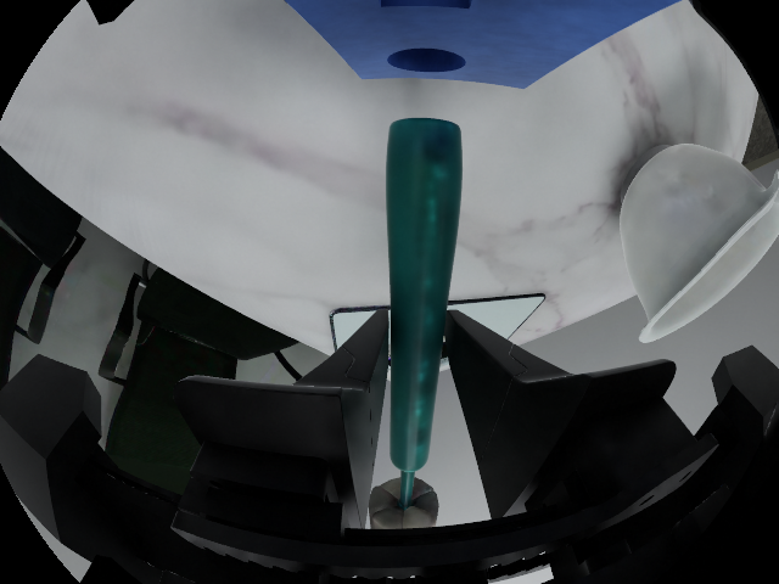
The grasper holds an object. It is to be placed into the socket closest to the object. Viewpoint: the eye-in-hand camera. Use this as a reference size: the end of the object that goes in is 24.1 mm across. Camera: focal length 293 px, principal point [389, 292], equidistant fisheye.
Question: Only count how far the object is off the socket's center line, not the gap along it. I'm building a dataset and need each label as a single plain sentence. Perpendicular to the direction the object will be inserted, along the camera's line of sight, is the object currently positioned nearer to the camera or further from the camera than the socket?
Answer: It is positioned nearer to the camera.
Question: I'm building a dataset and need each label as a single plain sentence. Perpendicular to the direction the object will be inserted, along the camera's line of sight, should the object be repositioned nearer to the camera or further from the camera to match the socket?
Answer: It should be repositioned further from the camera.
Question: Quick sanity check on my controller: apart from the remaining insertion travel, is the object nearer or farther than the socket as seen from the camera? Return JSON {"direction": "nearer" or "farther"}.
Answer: {"direction": "nearer"}
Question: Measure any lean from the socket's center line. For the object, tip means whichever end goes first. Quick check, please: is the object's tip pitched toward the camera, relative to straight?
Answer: No
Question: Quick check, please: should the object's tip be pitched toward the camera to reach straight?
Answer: Yes
